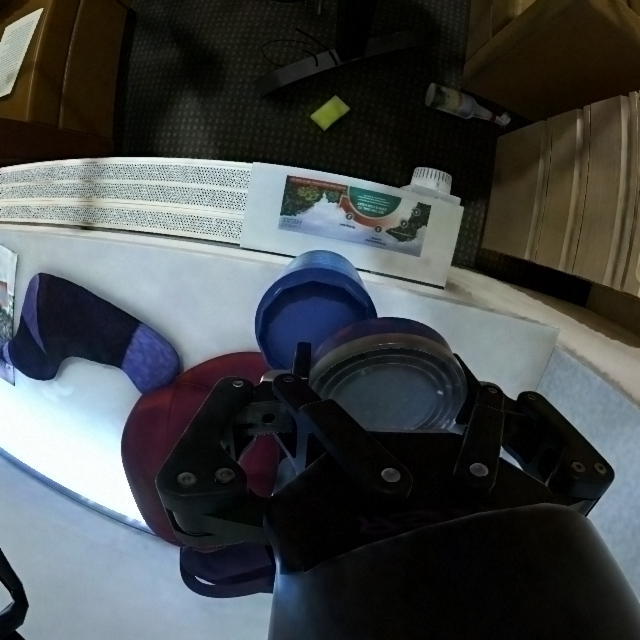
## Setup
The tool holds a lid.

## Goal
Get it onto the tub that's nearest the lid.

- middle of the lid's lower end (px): (381, 381)
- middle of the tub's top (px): (314, 337)
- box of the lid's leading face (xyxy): [306, 316, 454, 428]
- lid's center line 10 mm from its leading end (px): (384, 396)
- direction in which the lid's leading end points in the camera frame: [0.05, -0.53, 0.85]
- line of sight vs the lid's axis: 44°
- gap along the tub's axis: 28.4 mm
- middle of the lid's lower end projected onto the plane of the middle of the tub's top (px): (374, 356)
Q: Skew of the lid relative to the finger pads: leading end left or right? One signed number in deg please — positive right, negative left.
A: 0
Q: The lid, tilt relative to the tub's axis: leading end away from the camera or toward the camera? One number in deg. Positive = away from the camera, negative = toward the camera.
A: -13
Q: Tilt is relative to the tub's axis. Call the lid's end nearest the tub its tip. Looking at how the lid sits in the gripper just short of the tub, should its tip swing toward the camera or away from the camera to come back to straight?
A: Its tip should swing 13° away from the camera.
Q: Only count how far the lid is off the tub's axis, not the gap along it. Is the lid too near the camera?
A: No
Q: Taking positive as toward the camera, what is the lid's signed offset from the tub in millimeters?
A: -15.9 mm
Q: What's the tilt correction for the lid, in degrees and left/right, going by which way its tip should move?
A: 3° left
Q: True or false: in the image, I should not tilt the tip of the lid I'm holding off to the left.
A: False
